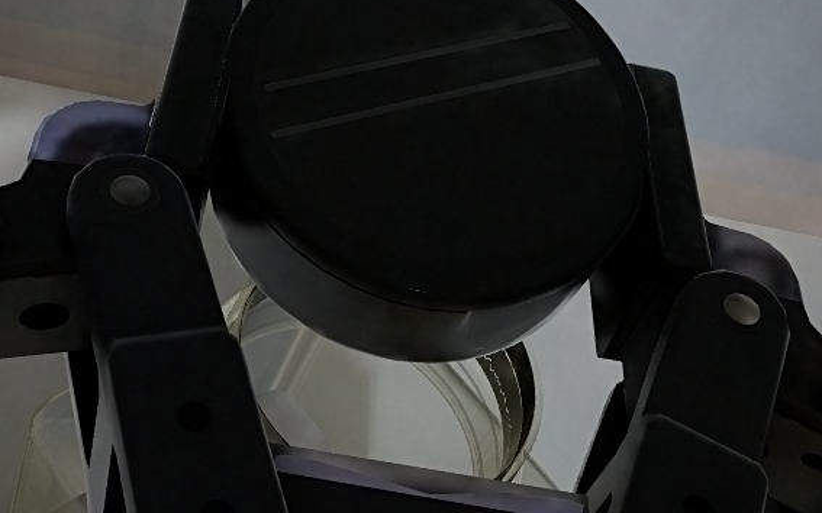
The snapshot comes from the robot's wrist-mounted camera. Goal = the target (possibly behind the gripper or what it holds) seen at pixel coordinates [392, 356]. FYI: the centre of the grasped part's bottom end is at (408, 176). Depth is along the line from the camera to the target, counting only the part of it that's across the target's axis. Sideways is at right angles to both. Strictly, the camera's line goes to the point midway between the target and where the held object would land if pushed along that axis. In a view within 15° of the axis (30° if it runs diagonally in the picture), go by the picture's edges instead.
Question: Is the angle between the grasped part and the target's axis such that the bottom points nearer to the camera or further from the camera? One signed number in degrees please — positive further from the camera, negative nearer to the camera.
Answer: 14
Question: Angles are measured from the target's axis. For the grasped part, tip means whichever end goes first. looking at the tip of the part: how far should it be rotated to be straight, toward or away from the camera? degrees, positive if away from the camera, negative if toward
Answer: -14°
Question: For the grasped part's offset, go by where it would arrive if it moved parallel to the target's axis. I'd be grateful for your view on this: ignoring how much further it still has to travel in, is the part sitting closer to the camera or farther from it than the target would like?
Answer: farther
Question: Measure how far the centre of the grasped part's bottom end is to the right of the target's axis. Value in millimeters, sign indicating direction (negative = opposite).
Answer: -10.3
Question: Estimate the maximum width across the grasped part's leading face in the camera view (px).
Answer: 401
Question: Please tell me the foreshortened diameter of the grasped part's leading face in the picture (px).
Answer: 333
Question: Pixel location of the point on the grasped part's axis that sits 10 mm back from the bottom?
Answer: (425, 137)
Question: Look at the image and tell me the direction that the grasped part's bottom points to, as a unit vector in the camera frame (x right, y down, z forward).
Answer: [-0.21, 0.52, 0.83]
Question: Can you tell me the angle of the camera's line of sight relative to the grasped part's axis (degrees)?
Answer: 34
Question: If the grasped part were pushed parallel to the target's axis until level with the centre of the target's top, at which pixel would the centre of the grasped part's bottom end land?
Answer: (349, 290)
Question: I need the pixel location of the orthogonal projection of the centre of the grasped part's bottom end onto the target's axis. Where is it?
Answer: (458, 245)
